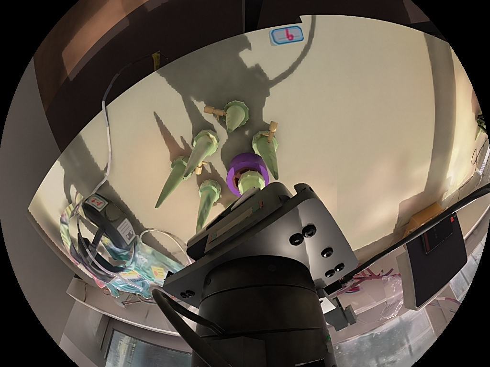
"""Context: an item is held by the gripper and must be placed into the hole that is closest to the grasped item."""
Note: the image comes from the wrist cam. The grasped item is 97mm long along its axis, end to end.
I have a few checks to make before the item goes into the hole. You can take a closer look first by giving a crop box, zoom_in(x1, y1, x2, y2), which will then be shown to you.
zoom_in(210, 120, 310, 220)
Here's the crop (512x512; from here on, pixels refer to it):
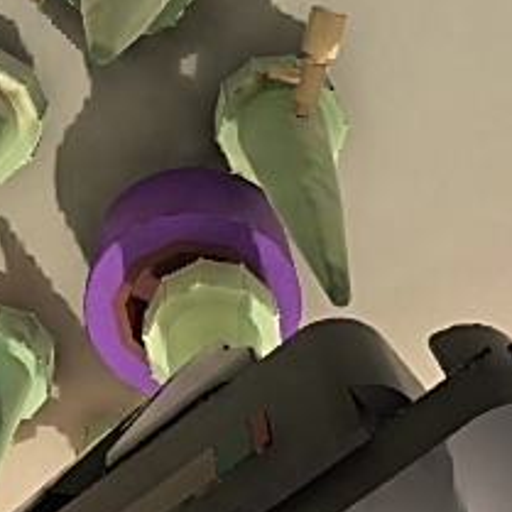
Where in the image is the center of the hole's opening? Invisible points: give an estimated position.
[192, 312]
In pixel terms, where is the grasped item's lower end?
[211, 320]
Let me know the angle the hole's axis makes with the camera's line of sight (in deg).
30°
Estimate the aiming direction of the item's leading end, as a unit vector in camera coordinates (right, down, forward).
[0.01, -0.39, 0.92]
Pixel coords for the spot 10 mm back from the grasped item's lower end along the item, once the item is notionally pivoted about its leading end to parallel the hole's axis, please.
[213, 342]
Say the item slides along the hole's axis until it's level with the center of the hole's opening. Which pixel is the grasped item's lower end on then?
[211, 311]
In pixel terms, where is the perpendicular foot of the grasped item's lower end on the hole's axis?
[193, 321]
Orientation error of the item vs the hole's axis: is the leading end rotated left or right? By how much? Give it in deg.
0°
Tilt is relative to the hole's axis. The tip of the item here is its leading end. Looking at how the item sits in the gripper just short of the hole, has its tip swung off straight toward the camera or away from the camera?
Its tip has swung 8° away from the camera.
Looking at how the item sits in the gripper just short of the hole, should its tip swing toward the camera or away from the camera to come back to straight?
Its tip should swing 8° toward the camera.
